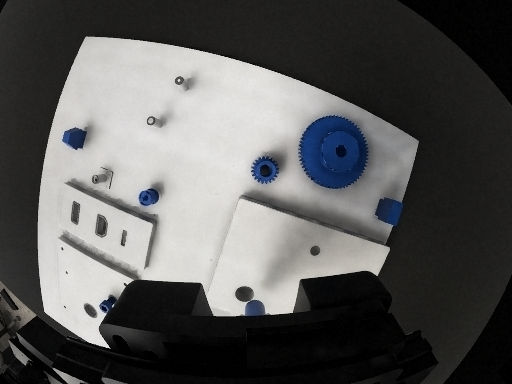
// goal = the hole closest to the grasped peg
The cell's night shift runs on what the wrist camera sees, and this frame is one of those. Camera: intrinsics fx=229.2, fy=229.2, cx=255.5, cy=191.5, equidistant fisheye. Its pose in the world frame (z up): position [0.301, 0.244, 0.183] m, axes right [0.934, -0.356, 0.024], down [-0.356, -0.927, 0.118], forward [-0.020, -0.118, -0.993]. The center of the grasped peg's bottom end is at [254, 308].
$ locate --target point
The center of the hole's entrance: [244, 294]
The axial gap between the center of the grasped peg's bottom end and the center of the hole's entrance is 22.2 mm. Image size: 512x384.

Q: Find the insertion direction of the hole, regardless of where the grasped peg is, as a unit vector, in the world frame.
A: [0.00, 0.00, -1.00]
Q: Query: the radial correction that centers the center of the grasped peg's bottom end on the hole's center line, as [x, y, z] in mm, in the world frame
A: [-8.0, 3.1, 0.0]
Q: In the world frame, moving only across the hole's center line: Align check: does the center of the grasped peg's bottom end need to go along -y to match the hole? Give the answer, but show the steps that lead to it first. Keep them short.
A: Move right ≈ -8.6 mm, along [0.93, -0.37, 0.00]
Move to the far side ≈ 0.0 mm, along [-0.37, -0.93, 0.00]
y: -8.6 × -0.37 + 0.0 × -0.93 = 3.2 mm
Answer: No
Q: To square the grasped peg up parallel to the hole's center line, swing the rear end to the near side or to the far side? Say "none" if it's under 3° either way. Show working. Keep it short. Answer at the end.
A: If it were straight, the grasped peg would be seen about 36° from end-on
It's seen about 22° from end-on
Its rear end leans 36 - 22 = 14° to the near side, so its leading end points to the far side
Answer: Far side
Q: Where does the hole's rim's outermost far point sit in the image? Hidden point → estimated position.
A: [244, 301]
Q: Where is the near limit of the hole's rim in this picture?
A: [244, 286]
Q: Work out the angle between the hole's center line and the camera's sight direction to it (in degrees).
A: 32°
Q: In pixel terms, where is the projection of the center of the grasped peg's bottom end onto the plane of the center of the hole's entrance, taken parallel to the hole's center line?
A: [254, 294]
